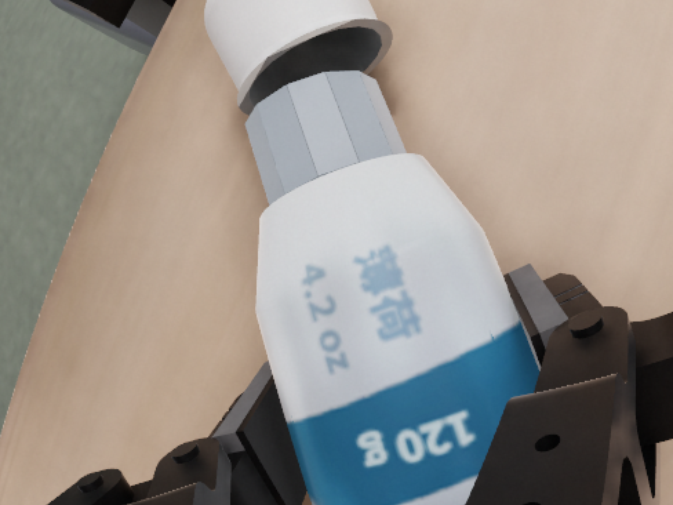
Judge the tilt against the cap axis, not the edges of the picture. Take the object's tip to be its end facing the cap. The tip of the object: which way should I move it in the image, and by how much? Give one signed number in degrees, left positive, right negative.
6°

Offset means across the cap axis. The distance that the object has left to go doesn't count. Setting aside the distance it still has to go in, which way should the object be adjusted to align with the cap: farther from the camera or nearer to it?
Nearer

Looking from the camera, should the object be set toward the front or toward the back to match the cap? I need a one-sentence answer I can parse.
It should be set toward the front.

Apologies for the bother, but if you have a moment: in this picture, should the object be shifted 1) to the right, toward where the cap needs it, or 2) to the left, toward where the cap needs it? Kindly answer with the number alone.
1

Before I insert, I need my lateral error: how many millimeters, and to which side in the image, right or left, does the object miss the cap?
5 mm, left

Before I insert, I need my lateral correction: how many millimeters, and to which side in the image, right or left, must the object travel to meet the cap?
5 mm, right

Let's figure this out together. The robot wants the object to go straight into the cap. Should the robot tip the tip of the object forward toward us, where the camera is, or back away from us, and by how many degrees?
Forward toward us, 5 degrees.
